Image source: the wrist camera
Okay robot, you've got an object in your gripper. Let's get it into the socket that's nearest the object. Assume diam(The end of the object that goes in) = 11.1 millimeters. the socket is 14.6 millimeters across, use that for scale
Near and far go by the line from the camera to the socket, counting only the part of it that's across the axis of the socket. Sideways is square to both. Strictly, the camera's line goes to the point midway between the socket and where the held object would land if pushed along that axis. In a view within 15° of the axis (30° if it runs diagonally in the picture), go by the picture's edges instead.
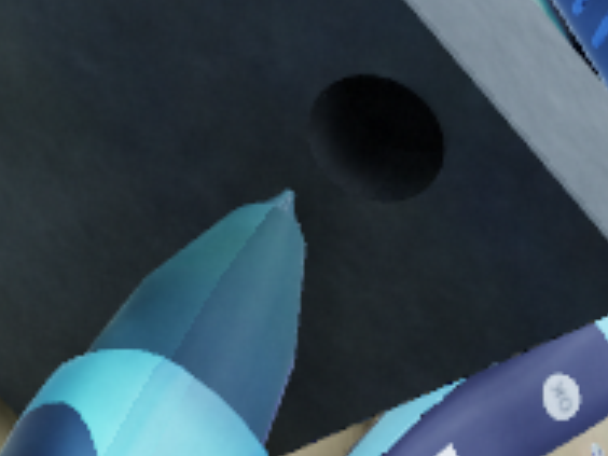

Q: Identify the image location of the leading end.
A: (289, 194)

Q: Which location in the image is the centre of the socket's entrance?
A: (373, 140)

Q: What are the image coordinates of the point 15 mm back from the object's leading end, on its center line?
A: (230, 293)

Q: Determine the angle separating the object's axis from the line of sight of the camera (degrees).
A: 47

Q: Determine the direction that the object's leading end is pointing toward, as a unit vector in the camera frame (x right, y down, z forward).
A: [0.47, -0.67, 0.57]

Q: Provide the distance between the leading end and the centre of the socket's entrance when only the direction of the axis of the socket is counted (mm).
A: 7.3

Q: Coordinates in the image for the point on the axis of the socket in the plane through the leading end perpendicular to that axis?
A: (347, 174)

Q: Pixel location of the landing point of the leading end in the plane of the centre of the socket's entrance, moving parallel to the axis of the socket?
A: (317, 160)

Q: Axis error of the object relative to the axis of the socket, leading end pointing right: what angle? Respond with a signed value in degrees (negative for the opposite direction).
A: -6

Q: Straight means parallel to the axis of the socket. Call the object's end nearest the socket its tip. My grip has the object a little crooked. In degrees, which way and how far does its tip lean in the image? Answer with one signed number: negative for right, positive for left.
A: 6°

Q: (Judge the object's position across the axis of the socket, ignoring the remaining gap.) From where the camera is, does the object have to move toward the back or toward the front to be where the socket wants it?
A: front

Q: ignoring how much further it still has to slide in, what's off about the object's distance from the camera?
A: it's too far

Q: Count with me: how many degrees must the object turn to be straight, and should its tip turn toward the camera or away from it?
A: 7 degrees, away from the camera.

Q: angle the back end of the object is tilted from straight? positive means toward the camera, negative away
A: -7°
